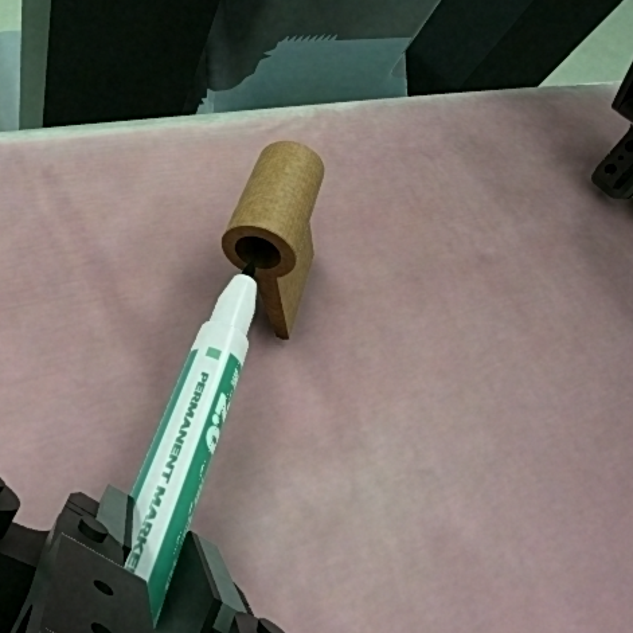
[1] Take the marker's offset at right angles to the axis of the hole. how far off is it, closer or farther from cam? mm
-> farther, 3.0 mm

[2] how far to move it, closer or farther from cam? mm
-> closer, 3.0 mm

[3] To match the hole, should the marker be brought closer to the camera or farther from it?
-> Closer
